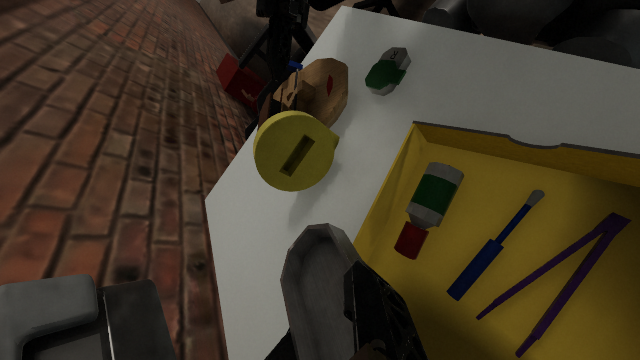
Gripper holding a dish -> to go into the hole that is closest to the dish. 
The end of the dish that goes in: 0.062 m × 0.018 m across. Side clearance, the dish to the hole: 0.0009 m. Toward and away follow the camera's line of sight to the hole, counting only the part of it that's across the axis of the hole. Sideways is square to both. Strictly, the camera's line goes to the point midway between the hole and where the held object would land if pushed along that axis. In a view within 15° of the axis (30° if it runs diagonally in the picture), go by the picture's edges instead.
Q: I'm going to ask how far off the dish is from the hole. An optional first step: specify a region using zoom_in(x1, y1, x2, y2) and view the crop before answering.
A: zoom_in(140, 50, 450, 360)
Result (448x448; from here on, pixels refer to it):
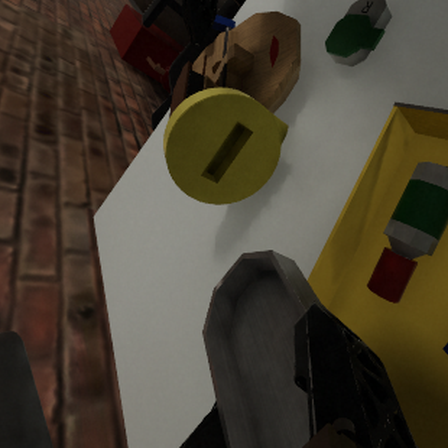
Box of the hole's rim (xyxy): [200, 121, 253, 183]
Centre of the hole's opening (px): (227, 153)
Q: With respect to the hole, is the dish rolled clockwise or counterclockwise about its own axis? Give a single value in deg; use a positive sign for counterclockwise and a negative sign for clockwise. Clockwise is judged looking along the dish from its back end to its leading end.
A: -2
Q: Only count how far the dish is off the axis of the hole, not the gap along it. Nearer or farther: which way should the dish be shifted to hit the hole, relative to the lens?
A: Nearer
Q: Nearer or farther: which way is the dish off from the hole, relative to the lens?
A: Farther
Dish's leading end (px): (239, 275)
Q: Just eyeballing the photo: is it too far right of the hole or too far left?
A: It's too far left.
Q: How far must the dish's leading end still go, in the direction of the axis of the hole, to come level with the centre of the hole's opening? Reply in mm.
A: Unclear from this far: roughly 141 to 173 mm. A closer look would help.
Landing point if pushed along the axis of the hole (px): (197, 172)
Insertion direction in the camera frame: [-0.34, -0.45, 0.82]
